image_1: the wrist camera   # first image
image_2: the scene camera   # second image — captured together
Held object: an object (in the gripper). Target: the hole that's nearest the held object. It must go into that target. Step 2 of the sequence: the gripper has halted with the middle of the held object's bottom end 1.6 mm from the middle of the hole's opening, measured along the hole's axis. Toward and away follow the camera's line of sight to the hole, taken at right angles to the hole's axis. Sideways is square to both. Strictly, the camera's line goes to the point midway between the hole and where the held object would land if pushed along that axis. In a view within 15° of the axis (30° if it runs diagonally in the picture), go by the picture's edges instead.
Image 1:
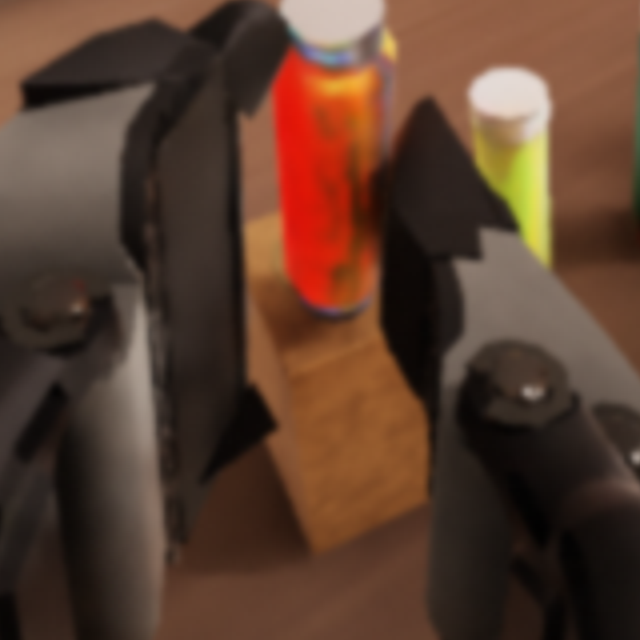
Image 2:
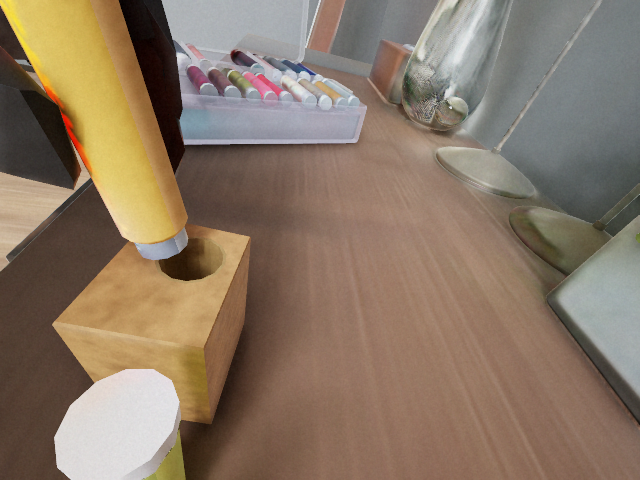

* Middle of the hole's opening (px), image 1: (323, 255)
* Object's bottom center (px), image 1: (335, 286)
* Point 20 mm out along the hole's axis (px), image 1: (314, 166)
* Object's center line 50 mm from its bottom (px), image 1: (333, 77)
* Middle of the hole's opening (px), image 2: (192, 258)
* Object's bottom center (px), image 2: (164, 244)
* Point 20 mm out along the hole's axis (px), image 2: (185, 196)
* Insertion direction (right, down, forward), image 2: [-0.22, 0.74, 0.64]
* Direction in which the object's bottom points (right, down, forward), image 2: [-0.03, 0.77, 0.63]
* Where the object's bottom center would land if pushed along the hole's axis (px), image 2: (165, 248)
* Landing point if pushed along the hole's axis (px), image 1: (336, 293)
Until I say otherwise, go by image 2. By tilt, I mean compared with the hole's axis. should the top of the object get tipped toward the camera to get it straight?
yes
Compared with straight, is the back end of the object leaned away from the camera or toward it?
Away from the camera
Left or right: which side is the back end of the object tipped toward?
Left
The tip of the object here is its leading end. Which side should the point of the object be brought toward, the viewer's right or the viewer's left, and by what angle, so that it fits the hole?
The viewer's left, 9°
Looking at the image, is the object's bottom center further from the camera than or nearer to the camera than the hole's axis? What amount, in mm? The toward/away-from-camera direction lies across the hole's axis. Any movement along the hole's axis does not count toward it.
Further, 5.0 mm
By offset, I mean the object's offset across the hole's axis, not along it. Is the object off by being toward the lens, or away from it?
Away from the lens, 5.0 mm.
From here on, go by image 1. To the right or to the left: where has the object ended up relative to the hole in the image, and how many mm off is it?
To the right, 1.4 mm
